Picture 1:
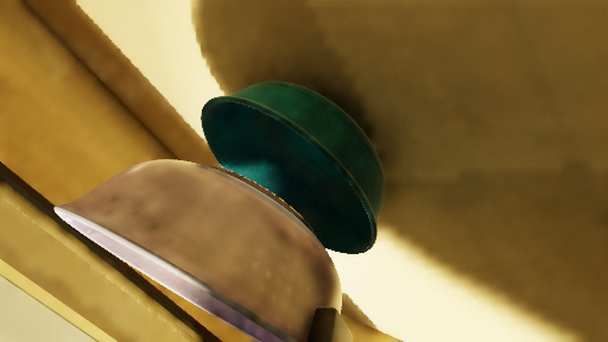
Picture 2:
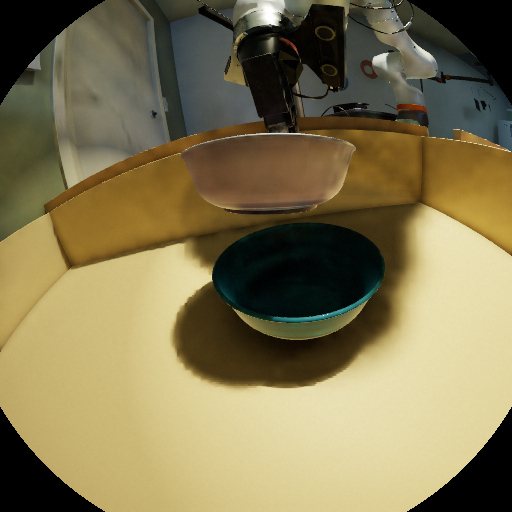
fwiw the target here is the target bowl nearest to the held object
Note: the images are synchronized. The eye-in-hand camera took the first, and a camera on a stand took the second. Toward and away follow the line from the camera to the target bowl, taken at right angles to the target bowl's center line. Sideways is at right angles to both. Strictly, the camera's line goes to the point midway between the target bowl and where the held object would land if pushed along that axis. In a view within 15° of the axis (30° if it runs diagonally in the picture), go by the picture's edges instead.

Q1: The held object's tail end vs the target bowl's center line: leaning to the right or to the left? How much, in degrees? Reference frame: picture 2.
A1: Right, 6°
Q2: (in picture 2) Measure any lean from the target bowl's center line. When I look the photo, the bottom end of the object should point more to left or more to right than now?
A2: right
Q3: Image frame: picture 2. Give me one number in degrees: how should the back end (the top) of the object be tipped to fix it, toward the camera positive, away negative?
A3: +6°
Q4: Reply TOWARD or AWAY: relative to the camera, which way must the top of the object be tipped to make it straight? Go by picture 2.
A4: TOWARD
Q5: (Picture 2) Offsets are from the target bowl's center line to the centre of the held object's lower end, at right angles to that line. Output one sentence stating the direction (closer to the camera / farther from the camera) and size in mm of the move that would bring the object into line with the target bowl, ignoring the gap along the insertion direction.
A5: Move it 22.9 mm closer to the camera.
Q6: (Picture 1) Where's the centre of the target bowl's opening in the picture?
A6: (281, 185)
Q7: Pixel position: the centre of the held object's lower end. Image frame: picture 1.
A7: (251, 213)
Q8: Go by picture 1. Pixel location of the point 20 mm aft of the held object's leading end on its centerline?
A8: (226, 252)
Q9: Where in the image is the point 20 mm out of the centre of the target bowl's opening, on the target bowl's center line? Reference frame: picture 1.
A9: (258, 211)
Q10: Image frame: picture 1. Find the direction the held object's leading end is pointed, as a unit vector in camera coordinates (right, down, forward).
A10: [0.45, -0.76, 0.47]
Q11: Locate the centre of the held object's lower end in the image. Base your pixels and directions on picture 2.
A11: (270, 205)
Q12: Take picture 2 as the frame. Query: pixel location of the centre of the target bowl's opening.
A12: (297, 255)
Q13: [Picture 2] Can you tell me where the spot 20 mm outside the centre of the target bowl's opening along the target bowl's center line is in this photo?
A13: (295, 228)
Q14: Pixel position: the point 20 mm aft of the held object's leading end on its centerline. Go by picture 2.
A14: (269, 177)
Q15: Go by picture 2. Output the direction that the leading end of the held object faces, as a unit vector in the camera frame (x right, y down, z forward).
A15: [0.06, 0.92, 0.40]
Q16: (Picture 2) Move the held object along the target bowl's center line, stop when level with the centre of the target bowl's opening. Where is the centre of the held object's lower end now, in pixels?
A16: (275, 243)
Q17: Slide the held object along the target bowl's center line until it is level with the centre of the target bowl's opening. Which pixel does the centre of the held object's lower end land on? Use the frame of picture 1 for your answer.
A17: (292, 166)
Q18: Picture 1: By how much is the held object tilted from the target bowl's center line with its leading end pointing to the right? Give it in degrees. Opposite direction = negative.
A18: -8
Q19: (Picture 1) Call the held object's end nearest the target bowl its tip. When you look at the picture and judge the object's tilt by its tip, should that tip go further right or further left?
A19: The tip should go further right.
